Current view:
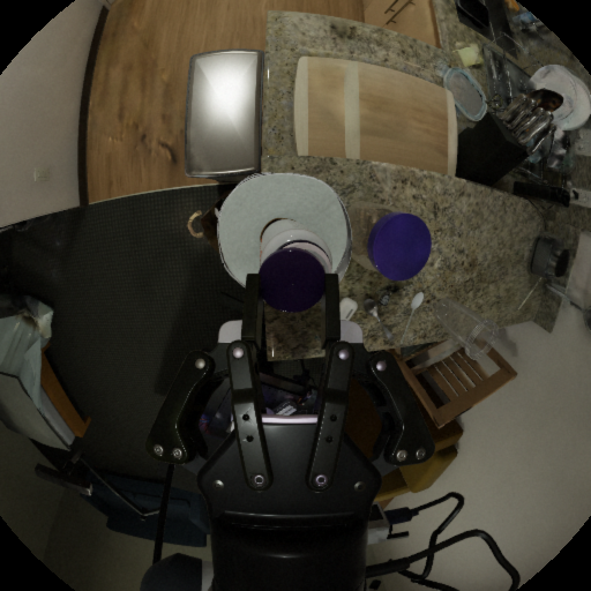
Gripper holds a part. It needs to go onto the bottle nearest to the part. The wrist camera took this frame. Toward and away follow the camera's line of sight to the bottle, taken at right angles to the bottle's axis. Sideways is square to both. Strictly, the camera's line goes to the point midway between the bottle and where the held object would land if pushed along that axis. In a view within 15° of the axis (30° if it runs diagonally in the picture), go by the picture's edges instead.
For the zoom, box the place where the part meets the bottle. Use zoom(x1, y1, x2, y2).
zoom(210, 200, 360, 350)
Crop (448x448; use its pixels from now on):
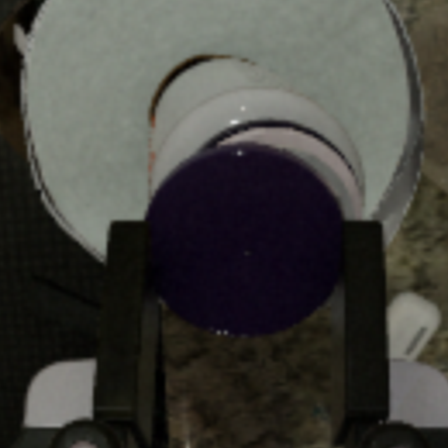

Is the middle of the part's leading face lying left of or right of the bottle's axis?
Left

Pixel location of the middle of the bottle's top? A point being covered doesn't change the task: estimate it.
[275, 228]

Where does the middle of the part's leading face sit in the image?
[244, 238]

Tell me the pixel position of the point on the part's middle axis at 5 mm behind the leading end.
[244, 250]

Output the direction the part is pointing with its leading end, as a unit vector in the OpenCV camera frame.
[-0.01, -0.46, 0.89]

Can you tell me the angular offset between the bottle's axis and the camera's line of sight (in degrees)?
22 degrees

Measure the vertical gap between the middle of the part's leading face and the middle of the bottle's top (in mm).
4.9 mm

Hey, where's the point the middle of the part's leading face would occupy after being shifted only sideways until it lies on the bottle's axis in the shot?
[279, 237]

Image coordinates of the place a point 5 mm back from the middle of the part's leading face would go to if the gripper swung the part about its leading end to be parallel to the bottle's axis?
[247, 248]

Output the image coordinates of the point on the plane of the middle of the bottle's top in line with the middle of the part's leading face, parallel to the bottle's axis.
[241, 230]
